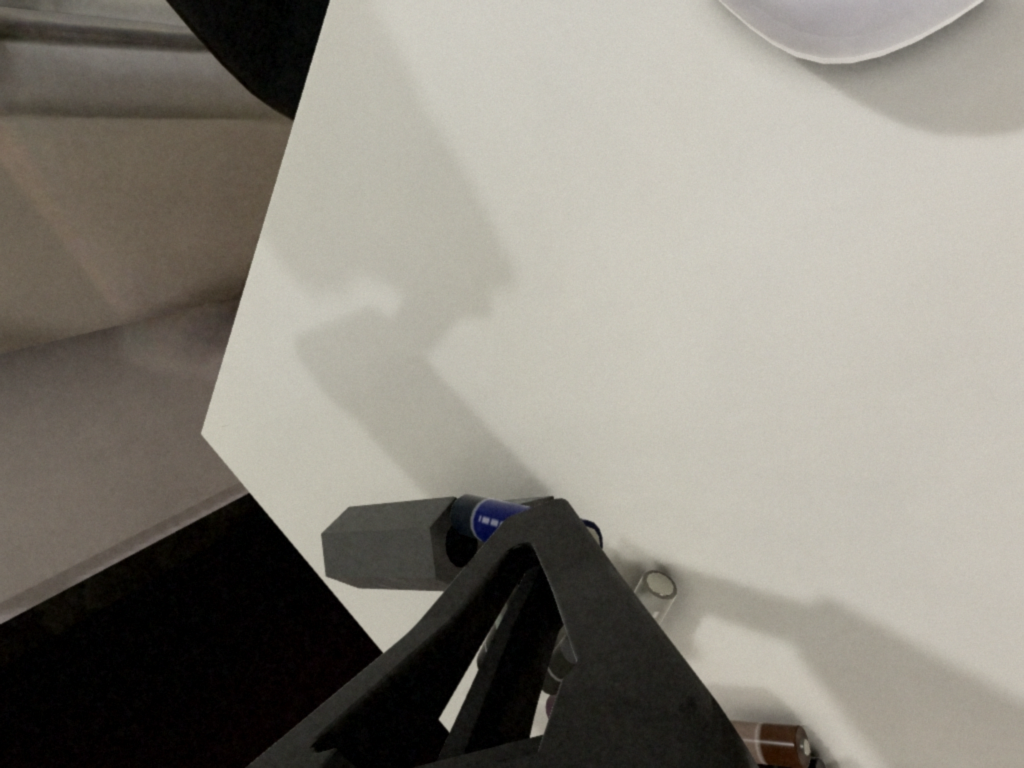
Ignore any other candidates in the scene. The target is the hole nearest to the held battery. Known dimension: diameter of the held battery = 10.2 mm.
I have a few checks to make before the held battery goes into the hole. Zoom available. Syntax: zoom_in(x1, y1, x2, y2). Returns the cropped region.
zoom_in(380, 390, 570, 580)
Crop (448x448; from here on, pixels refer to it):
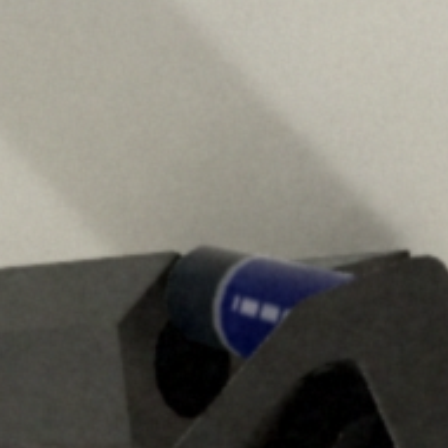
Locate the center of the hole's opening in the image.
[193, 362]
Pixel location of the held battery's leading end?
[200, 290]
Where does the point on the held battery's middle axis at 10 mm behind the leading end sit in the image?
[253, 305]
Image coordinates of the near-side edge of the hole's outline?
[154, 365]
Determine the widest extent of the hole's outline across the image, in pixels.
112 px
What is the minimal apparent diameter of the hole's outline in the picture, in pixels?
76 px
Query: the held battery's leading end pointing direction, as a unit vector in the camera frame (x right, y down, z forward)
[-0.59, 0.02, 0.81]
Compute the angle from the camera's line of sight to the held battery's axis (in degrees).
33°
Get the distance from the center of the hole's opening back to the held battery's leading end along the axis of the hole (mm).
3.2 mm
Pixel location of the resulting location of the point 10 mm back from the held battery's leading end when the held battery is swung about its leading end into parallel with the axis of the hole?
[271, 285]
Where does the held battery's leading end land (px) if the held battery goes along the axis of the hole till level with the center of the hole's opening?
[179, 292]
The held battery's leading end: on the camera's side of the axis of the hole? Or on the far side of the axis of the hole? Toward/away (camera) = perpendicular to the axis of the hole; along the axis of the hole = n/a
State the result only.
Camera's side
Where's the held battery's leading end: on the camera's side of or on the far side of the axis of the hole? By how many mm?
Camera's side, 1.7 mm
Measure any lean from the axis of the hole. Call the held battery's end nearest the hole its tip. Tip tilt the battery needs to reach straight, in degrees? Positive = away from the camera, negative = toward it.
-14°
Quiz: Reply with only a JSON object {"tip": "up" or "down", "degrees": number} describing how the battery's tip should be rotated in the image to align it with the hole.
{"tip": "down", "degrees": 11}
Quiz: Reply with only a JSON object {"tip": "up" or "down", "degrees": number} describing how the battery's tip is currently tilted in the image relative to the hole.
{"tip": "up", "degrees": 11}
